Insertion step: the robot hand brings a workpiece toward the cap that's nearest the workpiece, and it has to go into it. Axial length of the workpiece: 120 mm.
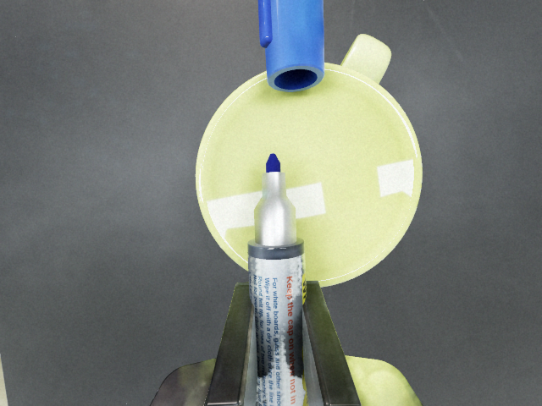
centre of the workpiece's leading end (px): [272, 152]
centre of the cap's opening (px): [295, 80]
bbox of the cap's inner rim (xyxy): [274, 69, 317, 89]
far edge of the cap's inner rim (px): [294, 89]
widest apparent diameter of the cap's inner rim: 43 px
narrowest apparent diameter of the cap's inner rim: 20 px
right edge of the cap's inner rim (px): [317, 78]
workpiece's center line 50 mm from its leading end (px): [278, 311]
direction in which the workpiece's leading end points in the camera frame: [-0.04, -1.00, -0.04]
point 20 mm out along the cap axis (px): [298, 146]
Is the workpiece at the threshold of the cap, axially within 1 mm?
no
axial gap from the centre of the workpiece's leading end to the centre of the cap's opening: 21.9 mm
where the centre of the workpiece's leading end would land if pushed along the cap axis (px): [268, 78]
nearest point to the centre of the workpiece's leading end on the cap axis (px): [298, 152]
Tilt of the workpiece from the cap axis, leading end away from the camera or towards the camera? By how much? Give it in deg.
away, 3°
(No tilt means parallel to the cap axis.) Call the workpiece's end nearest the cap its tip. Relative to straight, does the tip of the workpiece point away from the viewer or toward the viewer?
away
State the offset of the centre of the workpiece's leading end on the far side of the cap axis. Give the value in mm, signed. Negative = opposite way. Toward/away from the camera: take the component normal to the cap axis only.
-2.8
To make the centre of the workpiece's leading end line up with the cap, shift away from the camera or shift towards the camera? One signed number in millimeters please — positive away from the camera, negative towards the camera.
2.8
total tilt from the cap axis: 3°
